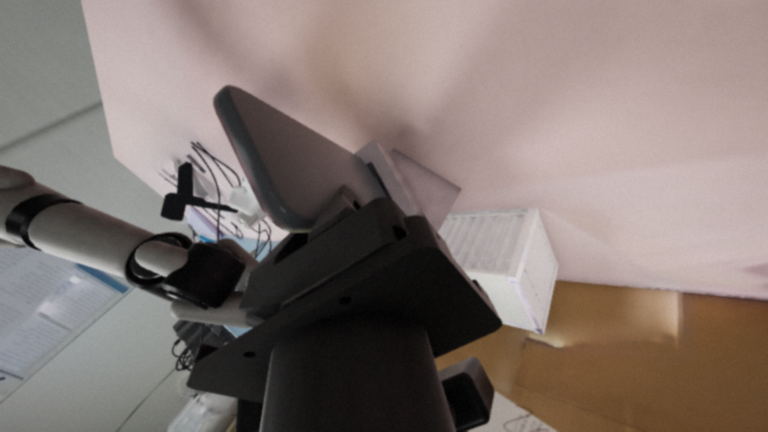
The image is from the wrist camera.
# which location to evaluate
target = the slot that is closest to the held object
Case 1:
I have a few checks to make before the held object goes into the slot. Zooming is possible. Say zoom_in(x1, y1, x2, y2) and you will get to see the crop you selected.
zoom_in(160, 0, 490, 330)
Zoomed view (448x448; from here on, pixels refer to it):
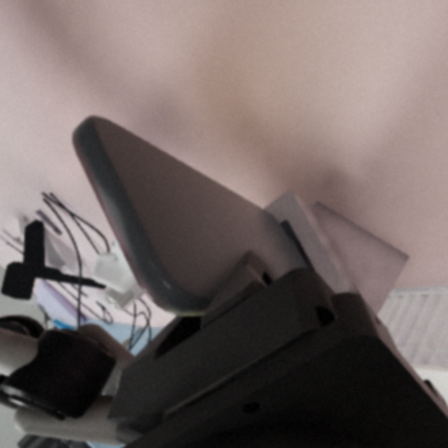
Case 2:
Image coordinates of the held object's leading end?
(295, 261)
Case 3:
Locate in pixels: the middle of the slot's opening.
(302, 262)
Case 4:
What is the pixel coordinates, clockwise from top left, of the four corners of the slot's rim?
(274, 227), (286, 218), (333, 303), (319, 311)
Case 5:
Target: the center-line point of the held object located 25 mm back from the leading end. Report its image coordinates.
(282, 257)
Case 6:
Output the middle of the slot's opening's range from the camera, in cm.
27.5 cm
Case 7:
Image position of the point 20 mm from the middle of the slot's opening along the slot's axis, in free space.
(290, 255)
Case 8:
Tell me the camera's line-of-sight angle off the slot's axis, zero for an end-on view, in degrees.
29
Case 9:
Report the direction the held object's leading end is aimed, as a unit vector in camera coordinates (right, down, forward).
[0.32, 0.03, 0.95]
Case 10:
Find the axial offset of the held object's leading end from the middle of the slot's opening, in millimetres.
6.2
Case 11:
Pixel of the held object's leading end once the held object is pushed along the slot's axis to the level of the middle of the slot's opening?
(299, 263)
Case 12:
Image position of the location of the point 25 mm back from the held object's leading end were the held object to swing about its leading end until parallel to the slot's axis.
(280, 251)
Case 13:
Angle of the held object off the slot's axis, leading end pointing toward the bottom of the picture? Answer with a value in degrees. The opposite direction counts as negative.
-10
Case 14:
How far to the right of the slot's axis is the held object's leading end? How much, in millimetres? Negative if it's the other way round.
-2.7
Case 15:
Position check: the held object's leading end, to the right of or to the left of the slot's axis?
Left
